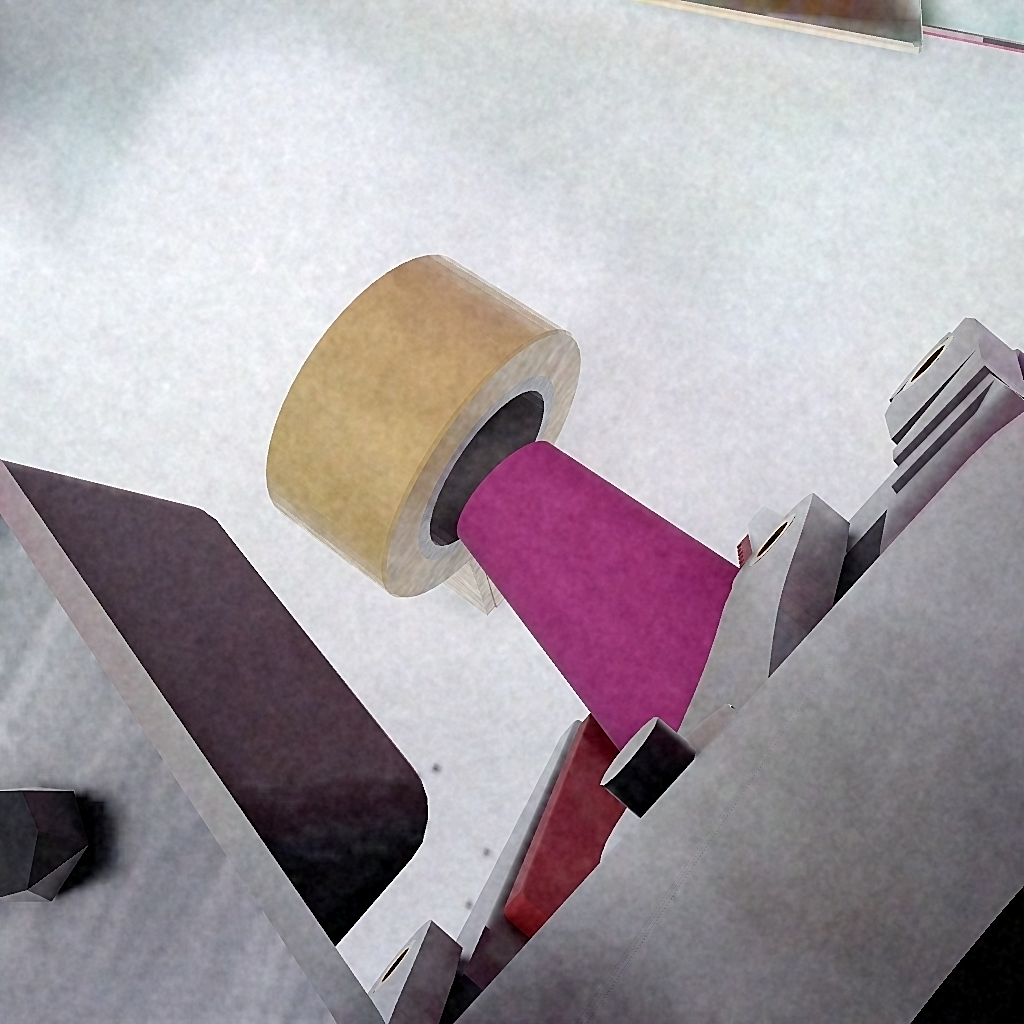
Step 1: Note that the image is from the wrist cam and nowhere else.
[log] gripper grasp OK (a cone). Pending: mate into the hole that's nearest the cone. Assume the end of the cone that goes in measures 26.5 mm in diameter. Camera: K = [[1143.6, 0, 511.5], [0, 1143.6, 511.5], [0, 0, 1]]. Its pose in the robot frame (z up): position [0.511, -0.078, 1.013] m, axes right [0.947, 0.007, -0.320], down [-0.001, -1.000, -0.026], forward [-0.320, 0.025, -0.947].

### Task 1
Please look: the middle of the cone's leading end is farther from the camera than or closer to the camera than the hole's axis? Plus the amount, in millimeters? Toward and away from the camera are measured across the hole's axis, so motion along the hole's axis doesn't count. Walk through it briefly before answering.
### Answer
Leading end at (505, 491), hole at (488, 469)
Gap along the axis ≈ 5.1 mm
Pushed straight in, it lands at (480, 474)
Its miss has a component of 3.5 px closer to the camera
Scale that way ≈ 1.93 px/mm
Offset = 3.5 / 1.93 = 1.8 mm
So: closer, 1.8 mm
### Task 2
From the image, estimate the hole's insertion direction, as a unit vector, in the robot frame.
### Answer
[-0.84, 0.55, 0.00]
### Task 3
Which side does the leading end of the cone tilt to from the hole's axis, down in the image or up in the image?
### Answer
up
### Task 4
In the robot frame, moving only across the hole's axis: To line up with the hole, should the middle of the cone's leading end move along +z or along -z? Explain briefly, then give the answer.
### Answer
Move down in the image ≈ -1.4 mm, along [-0.54, -0.83, 0.15]
Move farther from the camera ≈ 1.8 mm, along [-0.08, -0.12, -0.99]
z: -1.4 × 0.15 + 1.8 × -0.99 = -2.0 mm
So: -z
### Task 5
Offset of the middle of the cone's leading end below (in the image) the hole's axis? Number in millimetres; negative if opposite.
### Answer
1.4
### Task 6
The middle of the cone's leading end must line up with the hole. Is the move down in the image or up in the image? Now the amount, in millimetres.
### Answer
up, 1.4 mm
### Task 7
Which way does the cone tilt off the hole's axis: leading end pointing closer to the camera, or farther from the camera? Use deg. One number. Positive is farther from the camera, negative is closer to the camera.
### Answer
4
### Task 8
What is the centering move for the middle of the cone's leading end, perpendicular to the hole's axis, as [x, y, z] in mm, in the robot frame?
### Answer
[0.6, 1.0, -2.0]
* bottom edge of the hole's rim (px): (436, 545)
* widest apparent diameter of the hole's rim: 183 px
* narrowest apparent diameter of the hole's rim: 59 px
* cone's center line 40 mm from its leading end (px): (686, 659)
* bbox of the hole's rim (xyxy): [429, 390, 544, 545]
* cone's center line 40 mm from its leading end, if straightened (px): (710, 632)
